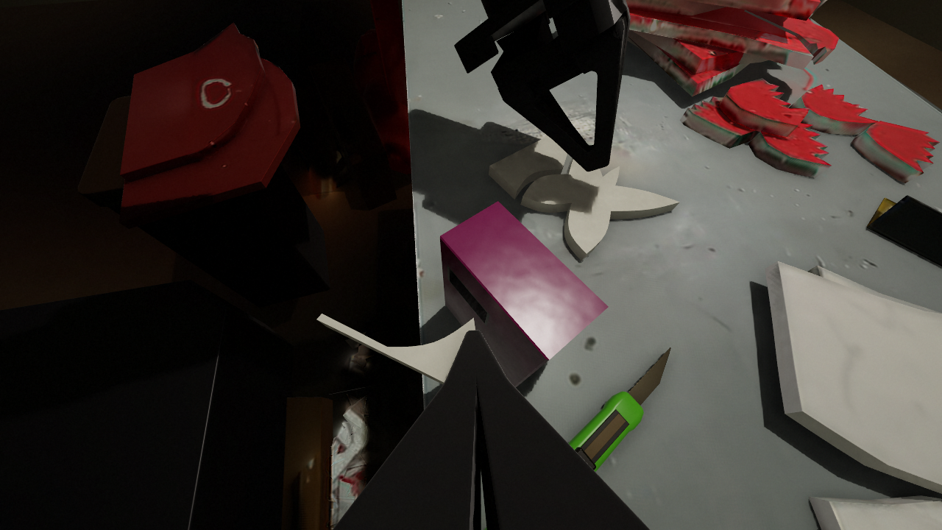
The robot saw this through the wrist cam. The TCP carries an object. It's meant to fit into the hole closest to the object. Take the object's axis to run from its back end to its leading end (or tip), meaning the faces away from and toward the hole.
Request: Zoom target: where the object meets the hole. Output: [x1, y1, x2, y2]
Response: [390, 210, 570, 390]
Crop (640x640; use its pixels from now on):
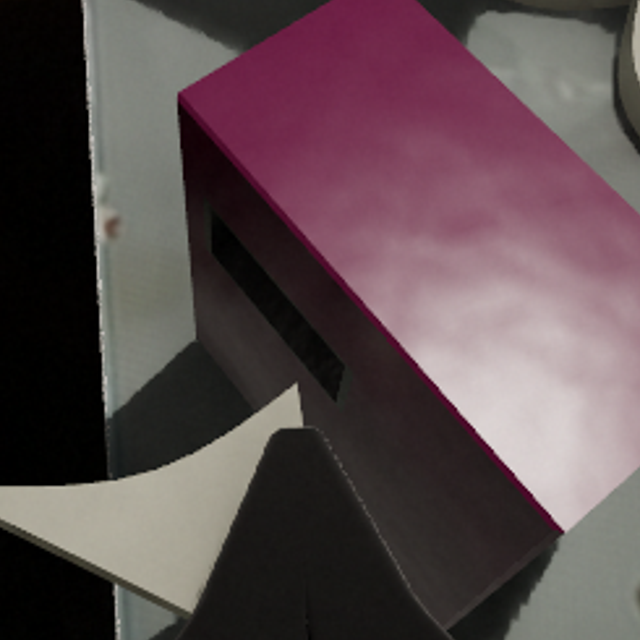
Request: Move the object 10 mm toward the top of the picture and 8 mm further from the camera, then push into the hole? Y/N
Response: No. Tilt the object's back end 26° toward the top of the picture and 6° further from the camera, pivoting on its leading end. Twist it 3° clockwise, as seen from its back end. Then make that move, and push it straight in.
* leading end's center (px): (297, 396)
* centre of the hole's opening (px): (273, 305)
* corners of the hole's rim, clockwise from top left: (209, 205), (345, 365), (335, 402), (211, 253)
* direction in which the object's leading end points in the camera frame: [0.42, -0.80, 0.44]
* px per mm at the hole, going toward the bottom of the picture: 8.1
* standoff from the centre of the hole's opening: 6 mm
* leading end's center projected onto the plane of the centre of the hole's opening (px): (338, 365)
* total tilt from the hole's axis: 27°
